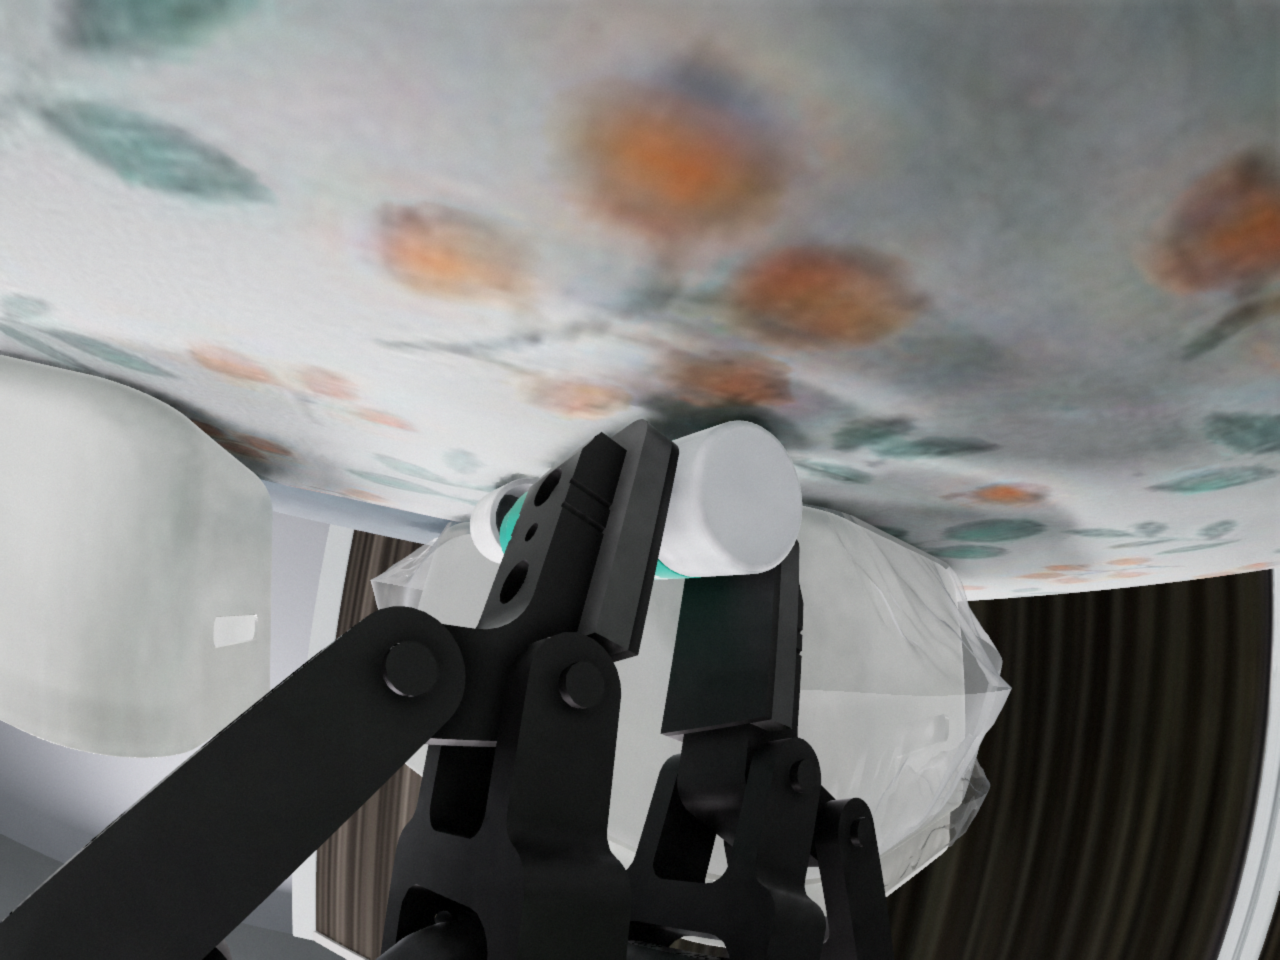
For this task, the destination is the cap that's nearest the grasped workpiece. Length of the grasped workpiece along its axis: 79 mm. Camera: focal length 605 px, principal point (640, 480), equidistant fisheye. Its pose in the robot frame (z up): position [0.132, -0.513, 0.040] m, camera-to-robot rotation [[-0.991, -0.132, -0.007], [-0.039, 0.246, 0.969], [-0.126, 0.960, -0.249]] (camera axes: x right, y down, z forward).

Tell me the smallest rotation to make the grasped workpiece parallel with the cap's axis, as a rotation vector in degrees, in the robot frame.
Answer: [-1, 1, 5]
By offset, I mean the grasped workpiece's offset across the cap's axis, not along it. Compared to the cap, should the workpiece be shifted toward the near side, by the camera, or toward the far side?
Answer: Toward the far side, 6 mm.
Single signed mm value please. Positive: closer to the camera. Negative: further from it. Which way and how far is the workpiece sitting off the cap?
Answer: 6
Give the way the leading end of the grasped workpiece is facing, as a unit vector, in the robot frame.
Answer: [0.54, 0.84, 0.02]
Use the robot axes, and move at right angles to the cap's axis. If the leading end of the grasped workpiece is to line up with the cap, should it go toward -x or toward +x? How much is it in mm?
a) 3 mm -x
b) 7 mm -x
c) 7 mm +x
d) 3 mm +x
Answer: a
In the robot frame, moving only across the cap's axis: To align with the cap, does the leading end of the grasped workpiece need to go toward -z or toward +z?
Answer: -z
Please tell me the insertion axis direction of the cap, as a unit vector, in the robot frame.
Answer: [0.46, 0.89, 0.00]
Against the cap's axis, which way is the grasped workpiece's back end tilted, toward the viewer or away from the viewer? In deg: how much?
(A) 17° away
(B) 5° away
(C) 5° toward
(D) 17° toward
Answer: B
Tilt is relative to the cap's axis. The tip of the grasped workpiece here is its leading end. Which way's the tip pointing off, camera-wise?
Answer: Toward the camera.
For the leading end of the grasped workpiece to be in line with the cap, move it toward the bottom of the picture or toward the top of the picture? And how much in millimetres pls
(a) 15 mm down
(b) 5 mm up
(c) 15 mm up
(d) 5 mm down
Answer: b
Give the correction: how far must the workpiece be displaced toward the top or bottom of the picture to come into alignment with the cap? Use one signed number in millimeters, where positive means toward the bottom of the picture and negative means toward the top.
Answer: -5 mm
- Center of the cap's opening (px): (530, 519)
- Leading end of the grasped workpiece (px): (533, 537)
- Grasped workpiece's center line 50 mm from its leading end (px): (644, 516)
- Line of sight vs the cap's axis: 20°
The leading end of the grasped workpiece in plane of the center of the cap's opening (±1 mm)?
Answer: No
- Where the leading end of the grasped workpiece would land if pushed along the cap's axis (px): (516, 541)
